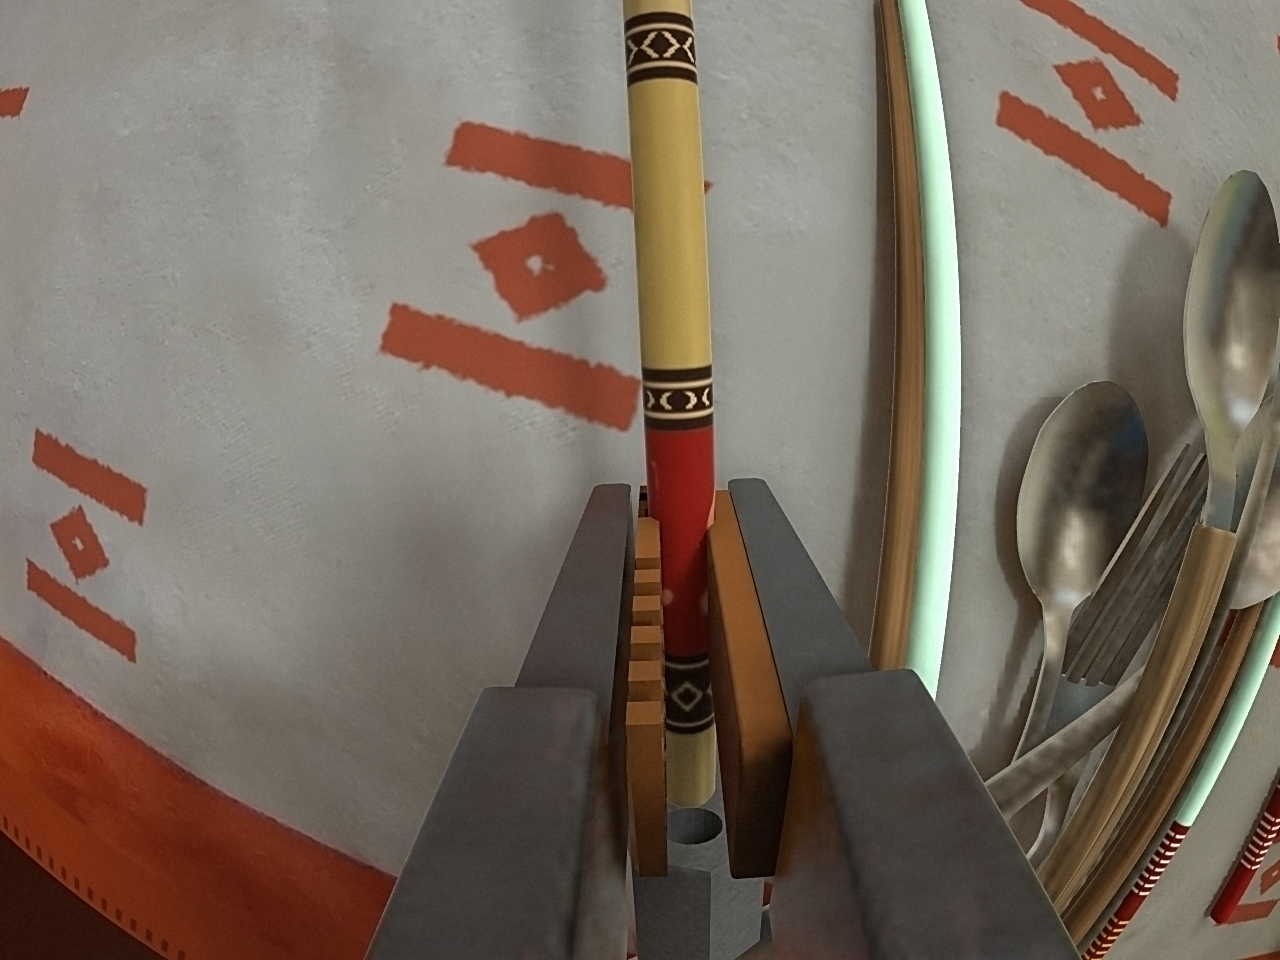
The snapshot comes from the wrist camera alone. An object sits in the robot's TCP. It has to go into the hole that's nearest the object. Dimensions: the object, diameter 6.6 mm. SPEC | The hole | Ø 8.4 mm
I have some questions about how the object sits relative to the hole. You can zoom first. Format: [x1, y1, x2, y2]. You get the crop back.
[520, 590, 890, 960]
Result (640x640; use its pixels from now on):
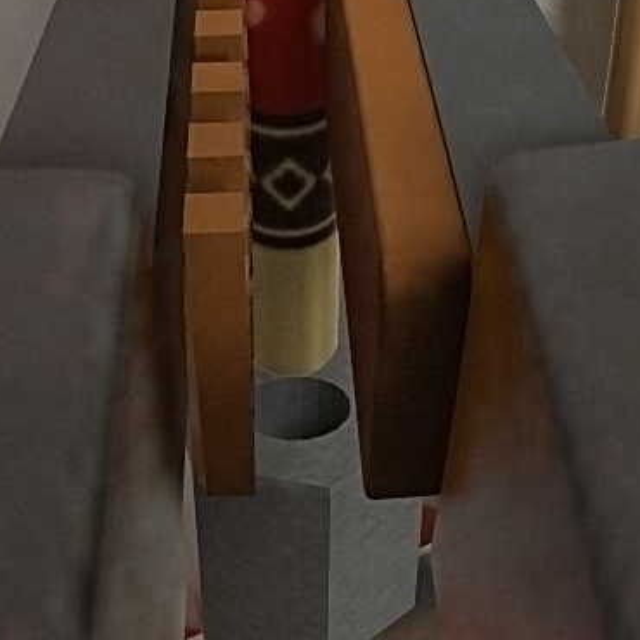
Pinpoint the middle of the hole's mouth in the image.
(296, 407)
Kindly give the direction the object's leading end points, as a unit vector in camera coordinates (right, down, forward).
[0.05, 0.95, 0.30]
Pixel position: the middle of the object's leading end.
(290, 350)
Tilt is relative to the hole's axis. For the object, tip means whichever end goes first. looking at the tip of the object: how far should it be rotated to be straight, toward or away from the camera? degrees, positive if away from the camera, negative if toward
-10.8°
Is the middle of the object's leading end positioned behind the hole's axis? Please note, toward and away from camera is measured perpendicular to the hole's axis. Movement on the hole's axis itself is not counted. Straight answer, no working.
no
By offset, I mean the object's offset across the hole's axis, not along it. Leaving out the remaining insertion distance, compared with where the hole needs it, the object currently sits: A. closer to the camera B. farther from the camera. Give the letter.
A
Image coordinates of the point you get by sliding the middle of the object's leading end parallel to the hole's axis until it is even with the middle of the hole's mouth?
(292, 432)
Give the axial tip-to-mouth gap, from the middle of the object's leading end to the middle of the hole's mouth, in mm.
7.8 mm
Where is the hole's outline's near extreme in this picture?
(296, 440)
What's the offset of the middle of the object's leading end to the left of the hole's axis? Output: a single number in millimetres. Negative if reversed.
0.3
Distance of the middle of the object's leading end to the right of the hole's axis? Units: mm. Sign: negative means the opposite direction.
-0.3
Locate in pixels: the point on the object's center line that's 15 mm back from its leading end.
(288, 189)
